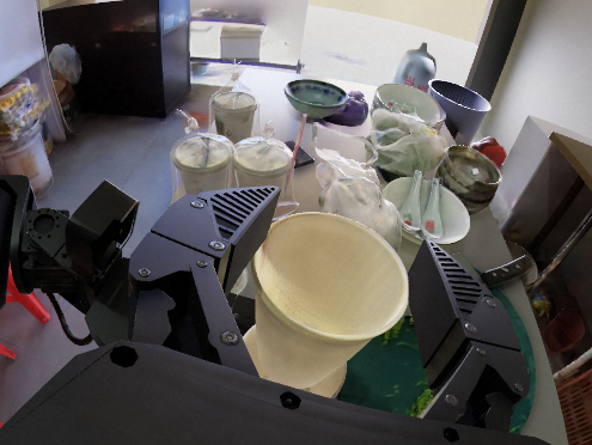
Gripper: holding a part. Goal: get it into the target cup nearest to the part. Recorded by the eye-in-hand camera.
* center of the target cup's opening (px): [291, 361]
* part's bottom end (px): [294, 355]
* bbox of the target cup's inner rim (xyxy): [238, 315, 343, 412]
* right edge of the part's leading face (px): [330, 365]
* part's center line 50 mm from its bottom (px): [311, 319]
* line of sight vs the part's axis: 28°
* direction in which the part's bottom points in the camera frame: [-0.22, 0.76, 0.62]
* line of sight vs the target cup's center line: 21°
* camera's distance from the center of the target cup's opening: 24.4 cm
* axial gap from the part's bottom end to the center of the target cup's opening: 4 mm
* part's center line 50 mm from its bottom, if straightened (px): [303, 324]
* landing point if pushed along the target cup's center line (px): [294, 357]
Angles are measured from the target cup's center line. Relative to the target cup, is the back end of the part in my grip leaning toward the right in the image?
Yes
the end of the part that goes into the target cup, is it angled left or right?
left
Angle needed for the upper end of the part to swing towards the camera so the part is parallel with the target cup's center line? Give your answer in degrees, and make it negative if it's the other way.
5
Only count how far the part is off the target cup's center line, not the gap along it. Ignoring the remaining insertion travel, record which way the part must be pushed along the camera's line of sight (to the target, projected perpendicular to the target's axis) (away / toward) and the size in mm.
Toward, 4 mm
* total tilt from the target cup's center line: 6°
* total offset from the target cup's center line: 4 mm
